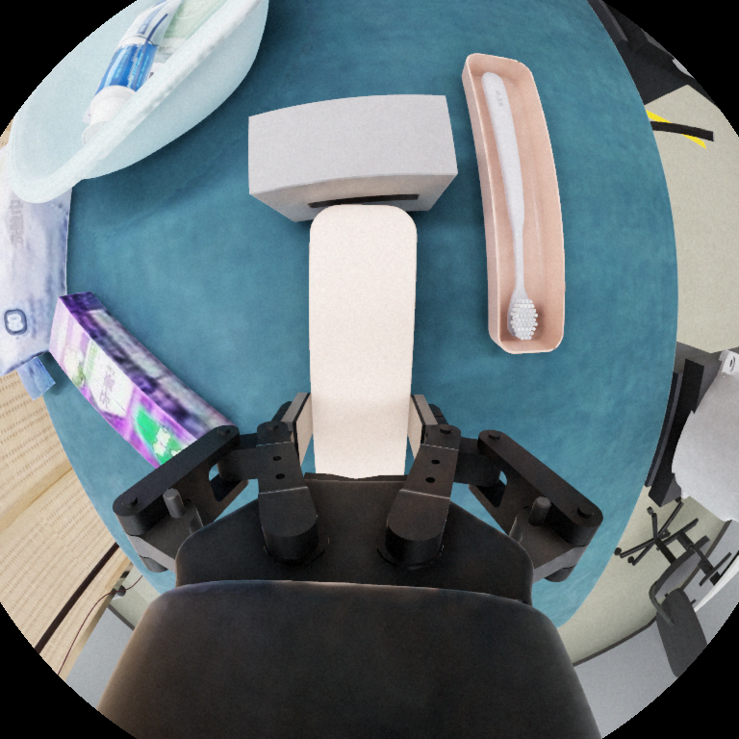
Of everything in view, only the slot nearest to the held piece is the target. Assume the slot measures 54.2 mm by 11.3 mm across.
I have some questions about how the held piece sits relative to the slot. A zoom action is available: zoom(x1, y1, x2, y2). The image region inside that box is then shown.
zoom(110, 160, 490, 540)
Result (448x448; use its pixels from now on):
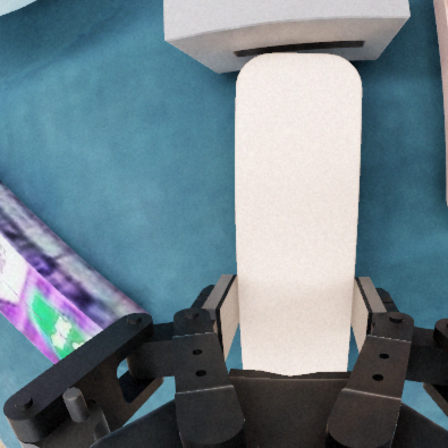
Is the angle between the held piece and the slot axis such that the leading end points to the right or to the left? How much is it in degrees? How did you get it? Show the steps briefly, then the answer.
Leading end at (299, 54)
50 mm back along its center line: (297, 174)
If it were straight, that would be at (308, 173)
The difference has a component of 11.5 px to the left
At about 2.45 px/mm, that's 11.5 / 2.45 = 4.7 mm
Its back end leans asin(4.7 / 50) = 5° that way, so its leading end points to the right
Final answer: Right, 5°
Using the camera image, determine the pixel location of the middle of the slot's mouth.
(299, 47)
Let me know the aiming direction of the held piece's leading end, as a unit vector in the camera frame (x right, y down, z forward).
[0.02, -0.96, -0.26]
